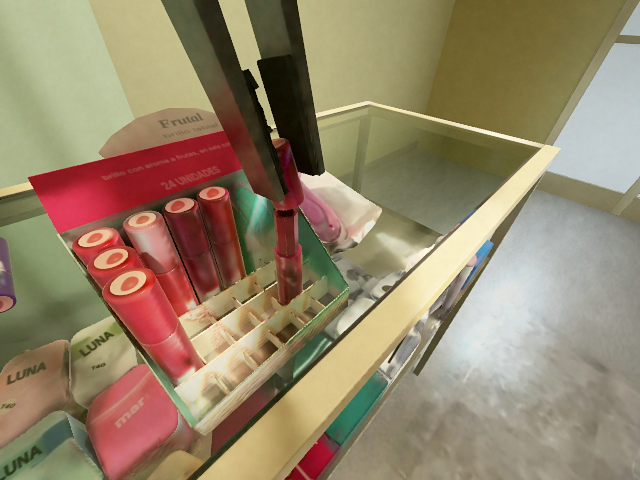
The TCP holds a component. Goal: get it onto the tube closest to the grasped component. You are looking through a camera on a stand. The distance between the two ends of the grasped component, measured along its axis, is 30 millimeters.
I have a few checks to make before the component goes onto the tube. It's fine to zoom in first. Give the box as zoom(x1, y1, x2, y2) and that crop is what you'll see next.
zoom(230, 160, 330, 260)
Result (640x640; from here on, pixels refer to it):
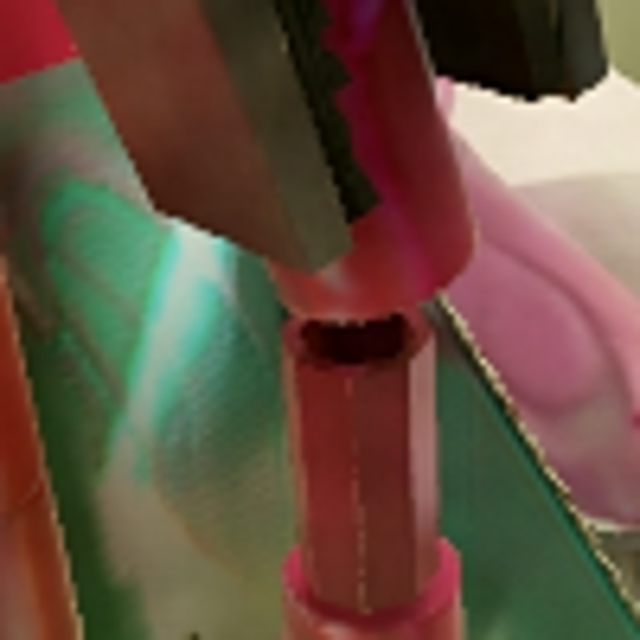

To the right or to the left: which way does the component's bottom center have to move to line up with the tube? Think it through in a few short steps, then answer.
Bottom at (379, 265), tube at (356, 331)
Gap along the axis ≈ 6.9 mm
Pushed straight on, it lands at (383, 335)
Its miss has a component of 26.0 px to the right
Scale that way ≈ 12.0 px/mm
Offset = 26.0 / 12.0 = 2.2 mm
=> left

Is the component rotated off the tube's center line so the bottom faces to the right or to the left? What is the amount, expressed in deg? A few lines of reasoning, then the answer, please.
Bottom at (379, 265)
10 mm back along its center line: (343, 156)
If it were straight, that would be at (374, 154)
The difference has a component of 30.9 px to the left
At about 13.0 px/mm, that's 30.9 / 13.0 = 2.4 mm
Its rear end leans asin(2.4 / 10) = 14° that way, so its bottom points to the right
=> 14° right
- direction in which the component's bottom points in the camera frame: [0.21, 0.75, 0.63]
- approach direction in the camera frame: [-0.03, 0.76, 0.64]
